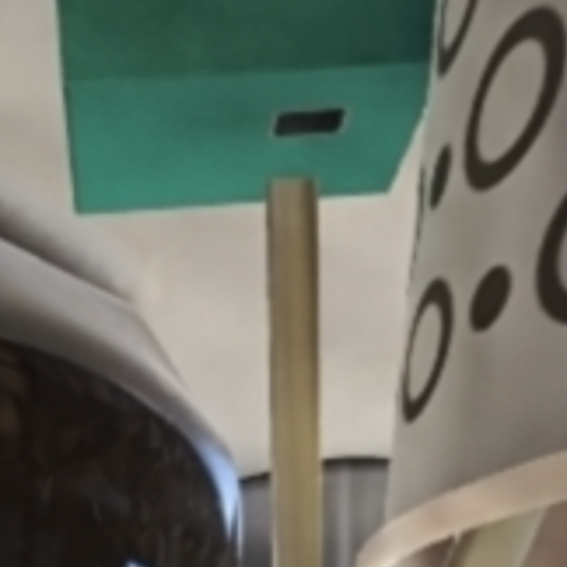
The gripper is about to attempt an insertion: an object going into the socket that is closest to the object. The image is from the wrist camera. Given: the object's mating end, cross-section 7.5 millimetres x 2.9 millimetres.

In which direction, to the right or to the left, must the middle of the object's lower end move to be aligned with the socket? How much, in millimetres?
2.7 mm right
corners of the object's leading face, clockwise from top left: (268, 178), (319, 176), (314, 188), (265, 190)
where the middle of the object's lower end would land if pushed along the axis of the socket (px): (290, 112)
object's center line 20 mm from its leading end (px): (294, 338)

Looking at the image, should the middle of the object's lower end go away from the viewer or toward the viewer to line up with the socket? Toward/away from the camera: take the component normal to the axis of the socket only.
away

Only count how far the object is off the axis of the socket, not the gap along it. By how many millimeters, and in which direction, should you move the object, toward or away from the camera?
3.2 mm away from the camera
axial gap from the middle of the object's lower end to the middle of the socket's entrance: 8.8 mm
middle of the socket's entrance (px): (309, 122)
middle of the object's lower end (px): (291, 183)
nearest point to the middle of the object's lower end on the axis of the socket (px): (310, 192)

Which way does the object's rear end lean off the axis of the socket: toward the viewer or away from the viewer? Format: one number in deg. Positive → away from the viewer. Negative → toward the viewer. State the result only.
0.1
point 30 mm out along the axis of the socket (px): (313, 352)
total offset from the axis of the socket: 4.1 mm
